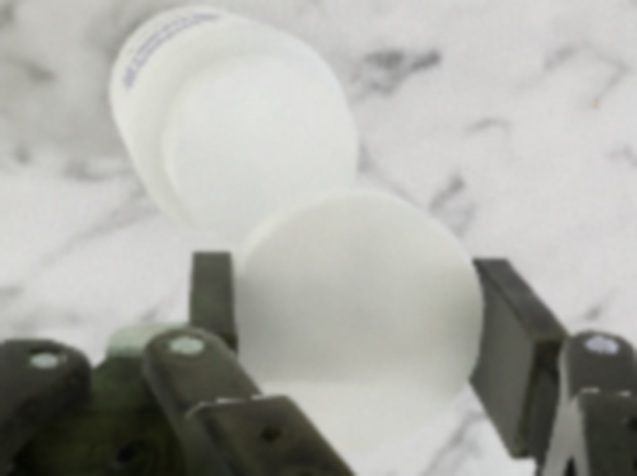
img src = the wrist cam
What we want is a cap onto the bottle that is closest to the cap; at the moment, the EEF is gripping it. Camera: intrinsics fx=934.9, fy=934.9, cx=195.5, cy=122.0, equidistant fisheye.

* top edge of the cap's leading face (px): (347, 186)
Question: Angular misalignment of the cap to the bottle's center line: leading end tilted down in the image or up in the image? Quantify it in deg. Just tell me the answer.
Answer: down, 9°
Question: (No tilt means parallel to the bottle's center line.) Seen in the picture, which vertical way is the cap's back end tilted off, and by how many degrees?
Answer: Up, 9°
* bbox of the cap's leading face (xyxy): [218, 187, 465, 429]
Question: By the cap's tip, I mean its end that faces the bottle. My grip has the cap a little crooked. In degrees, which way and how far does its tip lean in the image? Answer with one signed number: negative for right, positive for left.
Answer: -9°
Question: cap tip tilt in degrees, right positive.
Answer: 9
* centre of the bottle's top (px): (268, 158)
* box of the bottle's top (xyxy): [173, 63, 358, 249]
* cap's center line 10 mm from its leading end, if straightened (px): (362, 333)
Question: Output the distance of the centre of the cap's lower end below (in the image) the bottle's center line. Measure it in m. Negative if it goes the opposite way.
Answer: 0.0217
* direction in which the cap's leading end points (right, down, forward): [-0.01, -0.04, 1.00]
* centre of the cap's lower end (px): (344, 312)
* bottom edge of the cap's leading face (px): (340, 429)
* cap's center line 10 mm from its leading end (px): (354, 325)
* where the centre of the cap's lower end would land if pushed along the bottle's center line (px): (295, 253)
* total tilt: 13°
